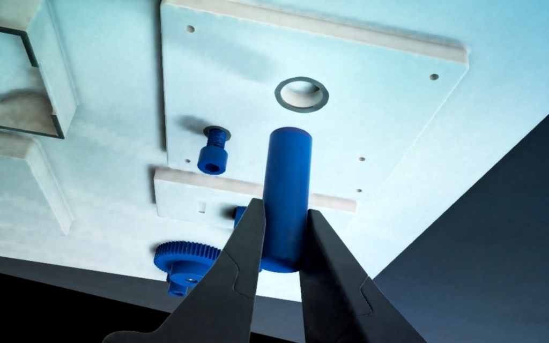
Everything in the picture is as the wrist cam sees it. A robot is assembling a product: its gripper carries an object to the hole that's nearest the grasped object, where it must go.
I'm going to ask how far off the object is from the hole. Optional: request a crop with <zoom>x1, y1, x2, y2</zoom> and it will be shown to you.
<zoom>160, 0, 430, 270</zoom>
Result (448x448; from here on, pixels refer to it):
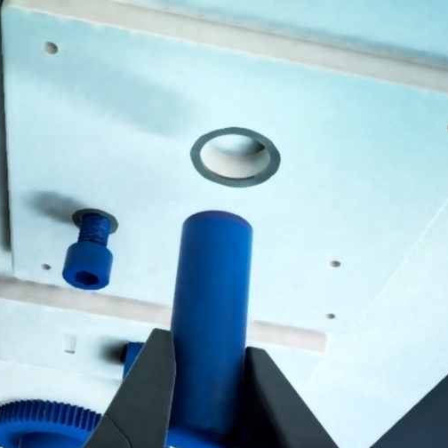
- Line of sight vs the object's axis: 57.3 deg
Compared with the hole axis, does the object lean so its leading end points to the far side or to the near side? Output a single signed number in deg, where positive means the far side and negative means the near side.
-2.5
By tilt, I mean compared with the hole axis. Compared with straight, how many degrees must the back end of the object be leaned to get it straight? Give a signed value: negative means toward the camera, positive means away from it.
-2.5°
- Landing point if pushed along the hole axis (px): (226, 148)
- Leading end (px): (217, 228)
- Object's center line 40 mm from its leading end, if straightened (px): (200, 392)
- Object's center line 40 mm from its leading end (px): (201, 396)
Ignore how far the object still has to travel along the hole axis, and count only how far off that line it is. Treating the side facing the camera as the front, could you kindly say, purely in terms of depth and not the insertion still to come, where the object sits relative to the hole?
In front of it
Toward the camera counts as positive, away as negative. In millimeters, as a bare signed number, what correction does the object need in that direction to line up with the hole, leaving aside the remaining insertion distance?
-3.4
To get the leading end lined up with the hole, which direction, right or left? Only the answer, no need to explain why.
Right
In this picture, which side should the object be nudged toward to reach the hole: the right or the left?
It should be nudged toward the right.
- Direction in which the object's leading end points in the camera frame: [0.10, -0.87, 0.48]
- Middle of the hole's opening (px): (235, 158)
